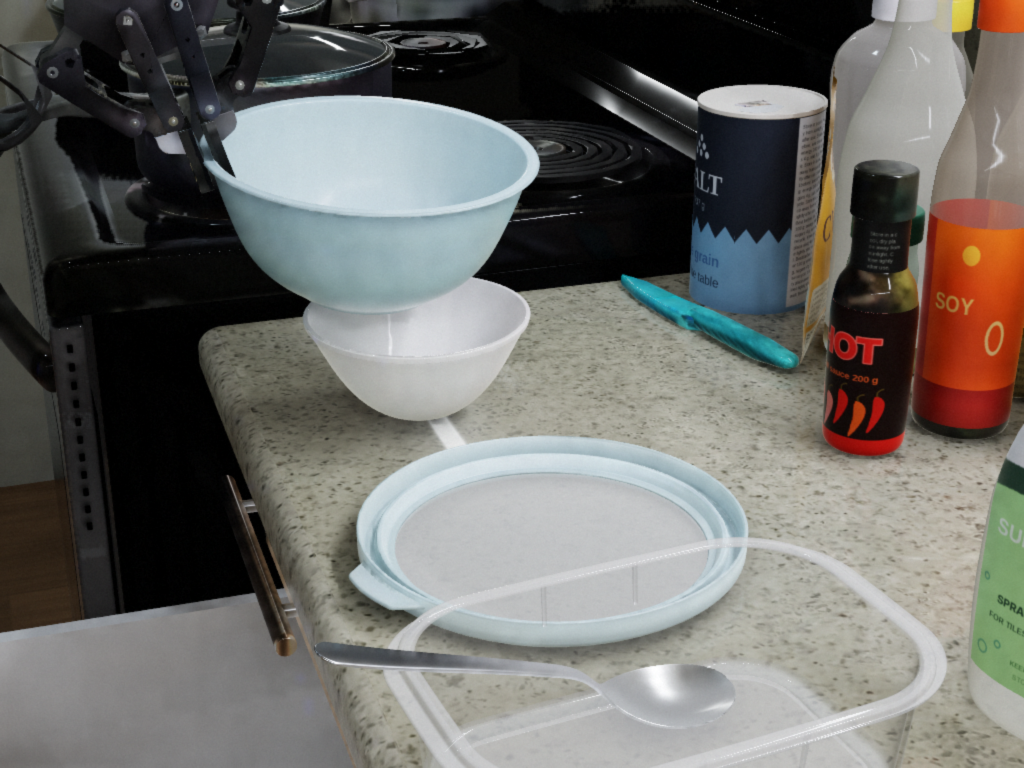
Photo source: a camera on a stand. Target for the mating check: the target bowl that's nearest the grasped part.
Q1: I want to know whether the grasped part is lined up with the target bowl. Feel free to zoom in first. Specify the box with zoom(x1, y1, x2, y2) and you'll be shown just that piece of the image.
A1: zoom(200, 50, 700, 550)
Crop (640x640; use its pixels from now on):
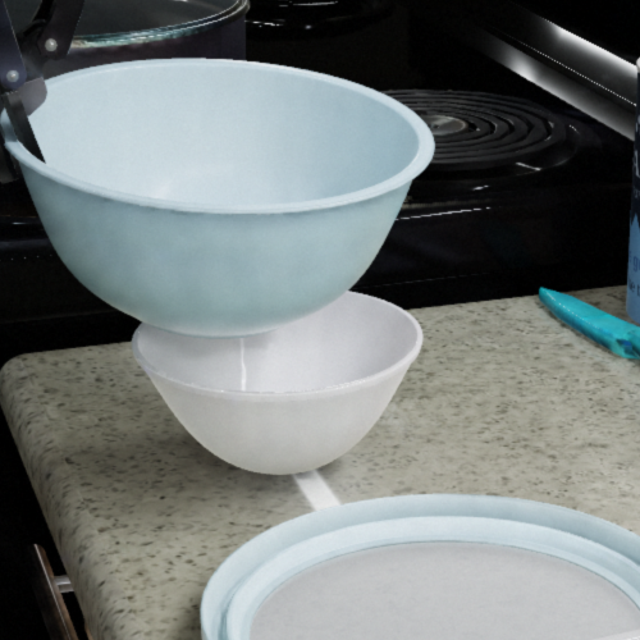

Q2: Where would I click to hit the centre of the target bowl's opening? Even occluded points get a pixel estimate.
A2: [277, 338]

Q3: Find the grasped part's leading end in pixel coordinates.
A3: [212, 300]

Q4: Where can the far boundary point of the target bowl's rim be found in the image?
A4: [274, 292]

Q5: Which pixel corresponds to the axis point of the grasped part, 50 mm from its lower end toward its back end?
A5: [216, 195]

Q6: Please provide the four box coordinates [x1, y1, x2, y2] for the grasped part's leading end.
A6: [120, 263, 304, 340]

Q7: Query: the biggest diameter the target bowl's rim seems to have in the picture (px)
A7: 274 px

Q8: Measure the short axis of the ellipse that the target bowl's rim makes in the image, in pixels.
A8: 98 px

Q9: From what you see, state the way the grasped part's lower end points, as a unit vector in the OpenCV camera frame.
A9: [-0.08, 0.88, 0.47]

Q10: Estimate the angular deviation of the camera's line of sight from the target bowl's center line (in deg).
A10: 69.3 deg

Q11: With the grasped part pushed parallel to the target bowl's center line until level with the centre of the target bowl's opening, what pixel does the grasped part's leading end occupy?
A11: [213, 326]

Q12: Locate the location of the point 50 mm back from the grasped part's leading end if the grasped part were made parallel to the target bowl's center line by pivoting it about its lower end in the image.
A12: [208, 192]

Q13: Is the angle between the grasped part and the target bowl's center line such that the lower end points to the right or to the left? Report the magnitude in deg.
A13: Left, 4.0 deg

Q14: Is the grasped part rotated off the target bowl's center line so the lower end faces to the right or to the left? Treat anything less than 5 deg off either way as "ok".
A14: ok

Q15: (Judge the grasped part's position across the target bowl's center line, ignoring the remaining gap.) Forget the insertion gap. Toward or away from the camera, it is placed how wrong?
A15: Too far away from the camera

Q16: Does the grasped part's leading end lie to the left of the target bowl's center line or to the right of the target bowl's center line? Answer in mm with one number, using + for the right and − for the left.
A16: -28.3

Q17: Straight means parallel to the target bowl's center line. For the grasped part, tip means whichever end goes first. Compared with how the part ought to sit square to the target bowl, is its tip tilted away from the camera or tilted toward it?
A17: Away from the camera

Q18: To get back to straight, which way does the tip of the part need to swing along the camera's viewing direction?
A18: Toward the camera
